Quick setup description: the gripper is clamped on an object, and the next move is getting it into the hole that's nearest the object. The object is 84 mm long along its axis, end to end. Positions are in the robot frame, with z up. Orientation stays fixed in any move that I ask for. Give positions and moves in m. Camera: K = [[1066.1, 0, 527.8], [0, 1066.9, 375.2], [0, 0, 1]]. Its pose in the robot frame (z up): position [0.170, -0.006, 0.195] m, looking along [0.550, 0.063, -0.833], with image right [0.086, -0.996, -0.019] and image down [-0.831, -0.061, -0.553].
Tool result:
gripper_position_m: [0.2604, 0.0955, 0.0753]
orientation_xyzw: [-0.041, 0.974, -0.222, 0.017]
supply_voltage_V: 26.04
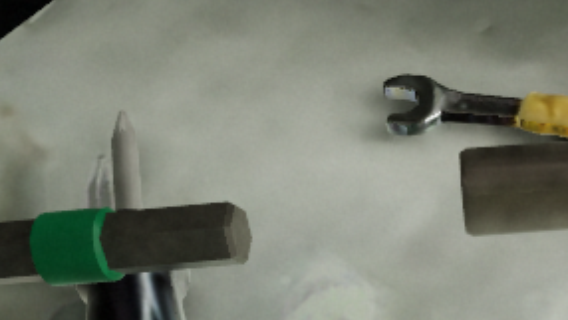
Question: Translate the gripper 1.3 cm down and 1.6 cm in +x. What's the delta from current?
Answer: [0.0160, 0.0000, -0.0130]
